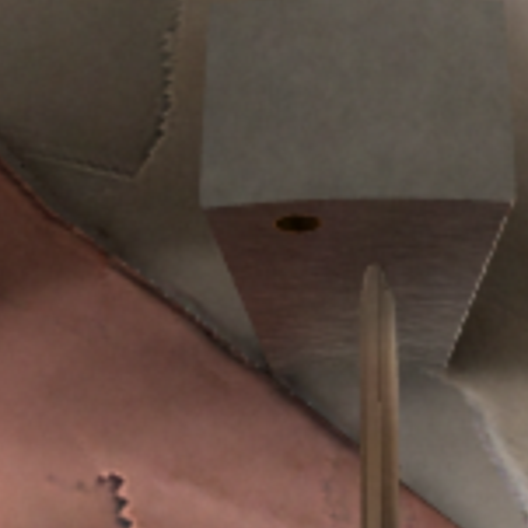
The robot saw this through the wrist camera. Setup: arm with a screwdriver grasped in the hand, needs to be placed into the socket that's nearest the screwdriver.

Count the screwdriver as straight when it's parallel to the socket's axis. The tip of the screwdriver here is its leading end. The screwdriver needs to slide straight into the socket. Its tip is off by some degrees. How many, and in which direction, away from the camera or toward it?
11 degrees, away from the camera.
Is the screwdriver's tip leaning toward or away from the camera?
It's leaning away from the camera.
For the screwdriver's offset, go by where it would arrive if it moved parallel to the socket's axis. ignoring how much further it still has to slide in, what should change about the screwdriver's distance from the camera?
make it closer
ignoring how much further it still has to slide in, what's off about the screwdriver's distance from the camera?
it's too far
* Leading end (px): (375, 265)
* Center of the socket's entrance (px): (297, 223)
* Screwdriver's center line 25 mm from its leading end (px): (380, 460)
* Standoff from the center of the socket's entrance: 2.2 mm
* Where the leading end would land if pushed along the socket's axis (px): (375, 248)
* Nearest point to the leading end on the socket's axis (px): (297, 241)
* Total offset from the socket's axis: 11.2 mm
